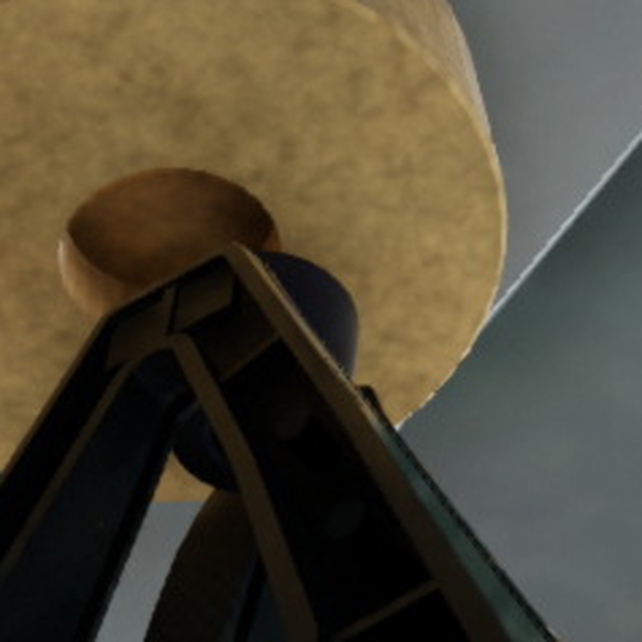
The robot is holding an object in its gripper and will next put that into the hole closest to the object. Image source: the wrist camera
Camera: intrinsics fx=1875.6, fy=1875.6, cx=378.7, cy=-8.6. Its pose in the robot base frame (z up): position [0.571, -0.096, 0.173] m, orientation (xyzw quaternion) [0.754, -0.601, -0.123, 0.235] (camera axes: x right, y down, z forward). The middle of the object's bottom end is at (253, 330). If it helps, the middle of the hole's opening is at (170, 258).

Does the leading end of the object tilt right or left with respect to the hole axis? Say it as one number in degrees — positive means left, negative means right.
-1.0
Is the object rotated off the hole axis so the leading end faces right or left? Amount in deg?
right, 1.0°
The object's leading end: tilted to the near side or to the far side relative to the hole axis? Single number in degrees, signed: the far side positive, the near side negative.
-0.9
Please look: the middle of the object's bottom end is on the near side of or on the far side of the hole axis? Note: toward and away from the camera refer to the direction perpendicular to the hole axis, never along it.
far side
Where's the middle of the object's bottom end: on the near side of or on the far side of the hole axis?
far side
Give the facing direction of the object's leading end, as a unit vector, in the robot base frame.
[0.02, -0.01, -1.00]
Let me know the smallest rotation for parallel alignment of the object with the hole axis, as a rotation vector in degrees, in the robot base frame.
[1, 1, 0]
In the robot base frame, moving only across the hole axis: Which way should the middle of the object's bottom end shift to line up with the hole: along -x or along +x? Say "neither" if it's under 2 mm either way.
neither
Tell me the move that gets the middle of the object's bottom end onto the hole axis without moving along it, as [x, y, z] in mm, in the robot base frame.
[0.9, 7.4, 0.0]
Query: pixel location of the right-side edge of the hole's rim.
(281, 253)
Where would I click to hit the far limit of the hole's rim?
(174, 344)
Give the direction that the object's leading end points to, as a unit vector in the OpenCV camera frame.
[-0.08, -0.52, 0.85]
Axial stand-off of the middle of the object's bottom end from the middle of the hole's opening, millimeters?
7.1 mm
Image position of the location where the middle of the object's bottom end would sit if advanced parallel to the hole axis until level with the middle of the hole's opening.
(250, 277)
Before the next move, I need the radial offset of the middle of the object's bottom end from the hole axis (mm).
7.4 mm
